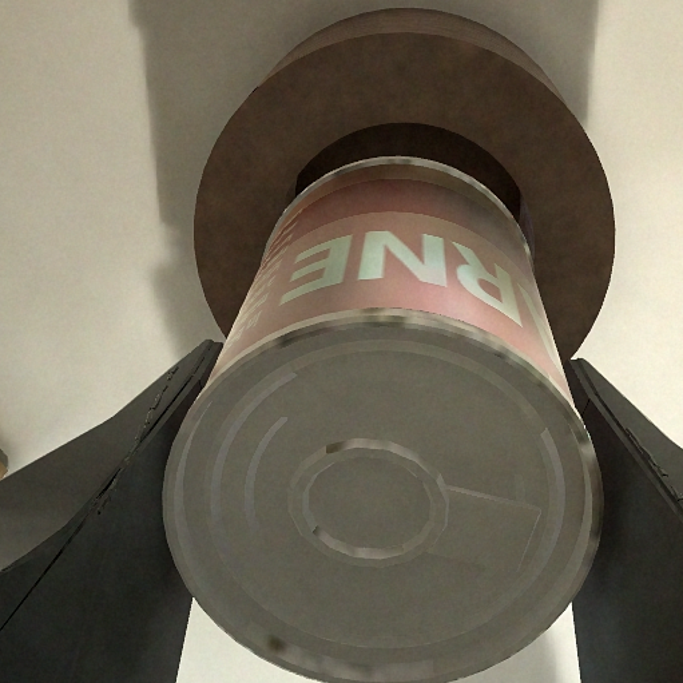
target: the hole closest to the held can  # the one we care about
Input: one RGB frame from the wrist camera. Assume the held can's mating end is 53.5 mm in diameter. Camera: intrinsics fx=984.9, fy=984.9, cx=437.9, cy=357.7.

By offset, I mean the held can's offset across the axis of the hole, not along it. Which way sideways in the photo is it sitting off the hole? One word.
left
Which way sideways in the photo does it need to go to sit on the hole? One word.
right
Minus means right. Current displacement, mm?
1 mm
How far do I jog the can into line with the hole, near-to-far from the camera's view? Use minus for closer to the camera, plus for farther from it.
+1 mm
